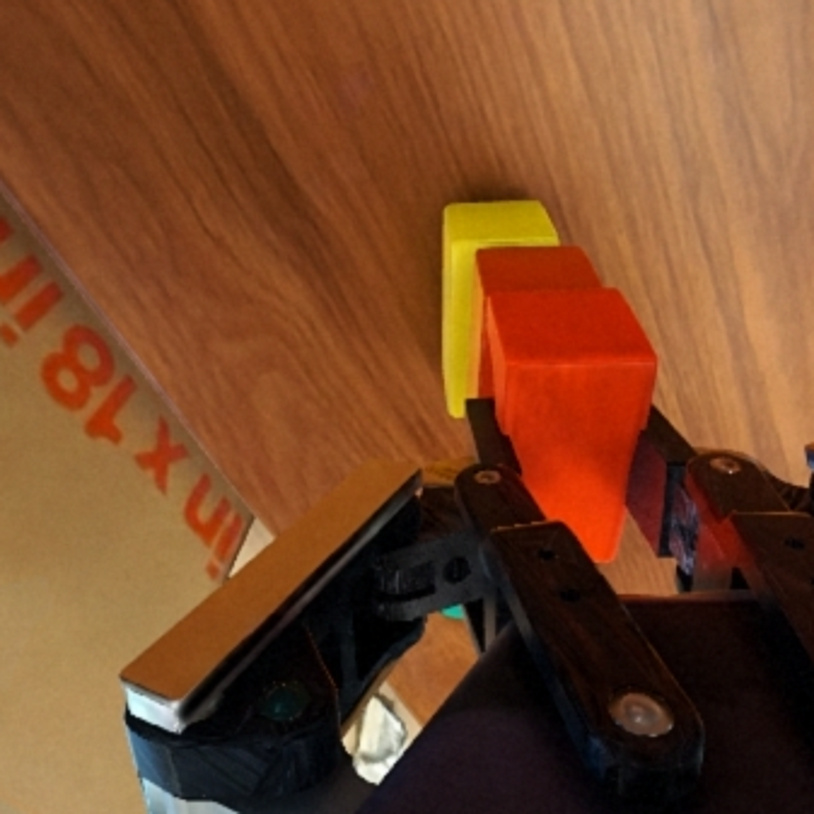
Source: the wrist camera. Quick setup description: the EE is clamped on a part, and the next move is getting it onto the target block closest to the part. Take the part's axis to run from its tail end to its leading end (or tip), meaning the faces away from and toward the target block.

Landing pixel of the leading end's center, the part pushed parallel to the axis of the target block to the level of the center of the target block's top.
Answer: [539, 385]
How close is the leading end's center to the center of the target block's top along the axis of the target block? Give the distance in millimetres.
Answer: 3.6 mm
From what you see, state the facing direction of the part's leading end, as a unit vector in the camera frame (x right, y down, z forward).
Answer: [0.00, -0.59, 0.81]
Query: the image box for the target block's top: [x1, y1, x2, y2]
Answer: [471, 291, 609, 485]
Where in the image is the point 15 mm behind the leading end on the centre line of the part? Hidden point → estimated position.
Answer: [553, 433]
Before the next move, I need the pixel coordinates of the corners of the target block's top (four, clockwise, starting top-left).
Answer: [482, 294], [609, 291], [576, 483], [471, 485]
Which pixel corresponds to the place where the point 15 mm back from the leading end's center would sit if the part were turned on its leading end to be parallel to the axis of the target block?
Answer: [553, 432]
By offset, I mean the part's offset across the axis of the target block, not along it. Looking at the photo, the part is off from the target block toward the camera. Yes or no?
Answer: Yes
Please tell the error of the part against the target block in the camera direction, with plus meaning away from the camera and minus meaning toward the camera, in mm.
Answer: -3.4 mm
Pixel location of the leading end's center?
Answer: [542, 393]
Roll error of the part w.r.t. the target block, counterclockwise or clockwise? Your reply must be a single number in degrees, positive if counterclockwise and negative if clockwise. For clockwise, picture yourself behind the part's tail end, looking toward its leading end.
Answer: 1
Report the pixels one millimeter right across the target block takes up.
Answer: 4.0
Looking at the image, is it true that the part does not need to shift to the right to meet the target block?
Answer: Yes
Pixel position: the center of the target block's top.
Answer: [533, 398]
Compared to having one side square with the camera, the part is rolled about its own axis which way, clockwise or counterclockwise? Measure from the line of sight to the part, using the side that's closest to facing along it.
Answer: Clockwise
